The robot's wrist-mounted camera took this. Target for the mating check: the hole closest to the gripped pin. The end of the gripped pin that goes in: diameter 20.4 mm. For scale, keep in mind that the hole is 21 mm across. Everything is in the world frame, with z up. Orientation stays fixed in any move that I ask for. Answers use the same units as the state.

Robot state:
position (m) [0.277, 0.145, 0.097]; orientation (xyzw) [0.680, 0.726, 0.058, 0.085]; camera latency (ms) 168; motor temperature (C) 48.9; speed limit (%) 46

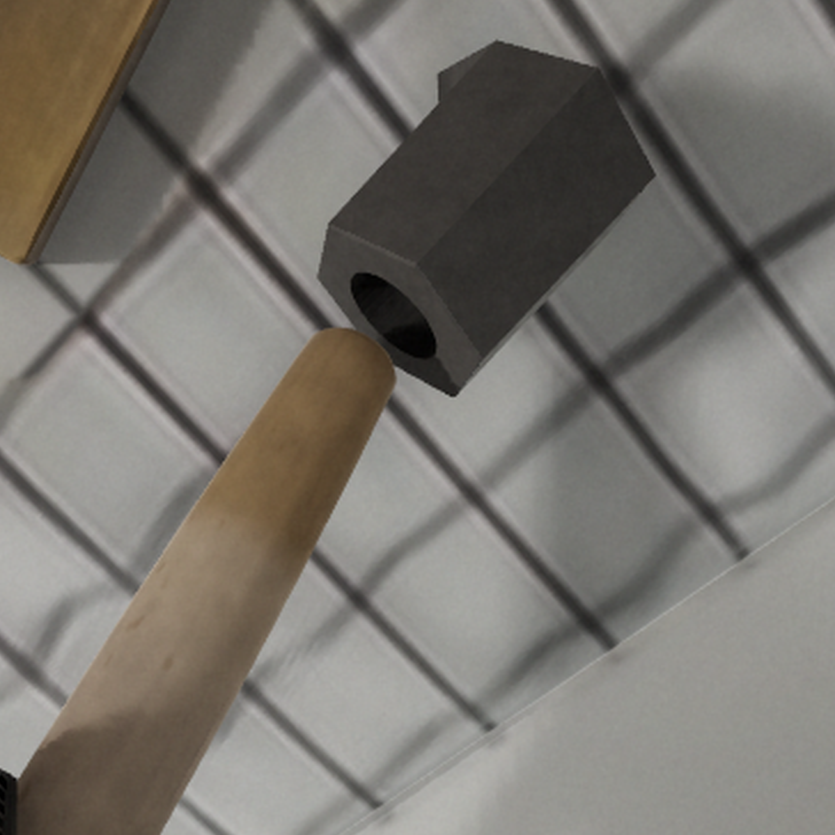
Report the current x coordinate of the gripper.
0.277
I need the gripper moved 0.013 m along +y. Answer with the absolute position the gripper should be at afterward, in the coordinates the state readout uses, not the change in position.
[0.277, 0.158, 0.097]
